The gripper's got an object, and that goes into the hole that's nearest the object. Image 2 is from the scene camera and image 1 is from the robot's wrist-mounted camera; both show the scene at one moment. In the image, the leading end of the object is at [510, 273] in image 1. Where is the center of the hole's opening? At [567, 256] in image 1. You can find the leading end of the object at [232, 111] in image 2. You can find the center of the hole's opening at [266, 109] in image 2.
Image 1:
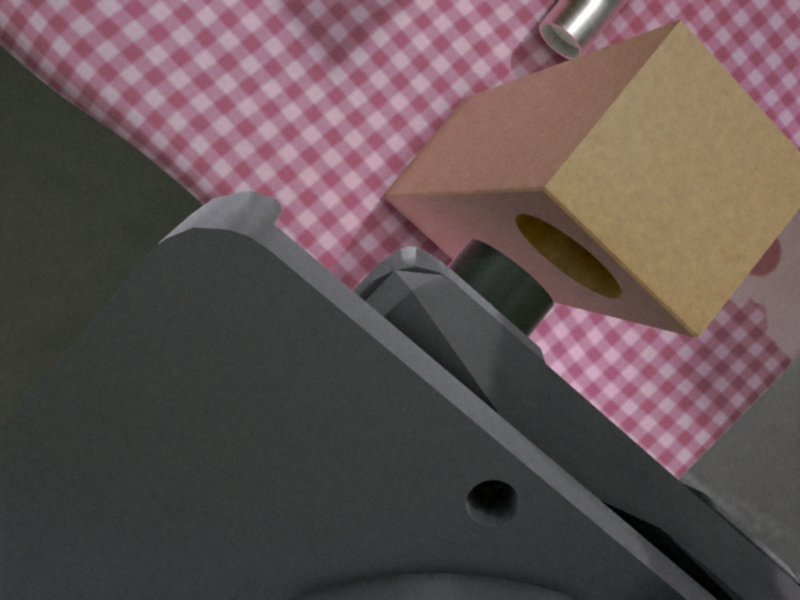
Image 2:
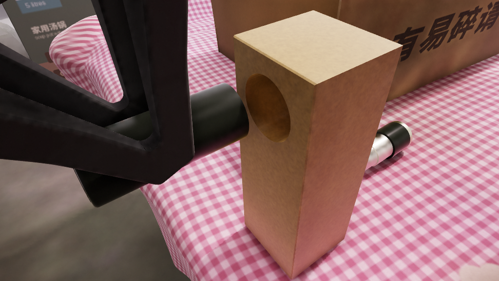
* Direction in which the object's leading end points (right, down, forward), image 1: [0.63, -0.77, 0.09]
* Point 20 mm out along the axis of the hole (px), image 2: [219, 130]
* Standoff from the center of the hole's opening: 10.2 mm
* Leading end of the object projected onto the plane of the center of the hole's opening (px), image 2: [254, 101]
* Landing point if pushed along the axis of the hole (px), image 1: [542, 233]
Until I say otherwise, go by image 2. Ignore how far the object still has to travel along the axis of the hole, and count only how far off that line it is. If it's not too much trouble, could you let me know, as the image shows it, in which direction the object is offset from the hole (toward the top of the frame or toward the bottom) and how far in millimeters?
Toward the top of the frame, 4.3 mm
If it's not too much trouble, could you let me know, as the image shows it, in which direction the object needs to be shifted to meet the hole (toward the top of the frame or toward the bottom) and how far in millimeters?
Toward the bottom of the frame, 4.3 mm
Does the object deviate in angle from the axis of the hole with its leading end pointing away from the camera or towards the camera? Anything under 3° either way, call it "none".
none
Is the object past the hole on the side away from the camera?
Yes
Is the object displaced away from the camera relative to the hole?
Yes
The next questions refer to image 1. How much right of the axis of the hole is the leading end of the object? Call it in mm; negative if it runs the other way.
-6.7
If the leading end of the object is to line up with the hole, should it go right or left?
Right
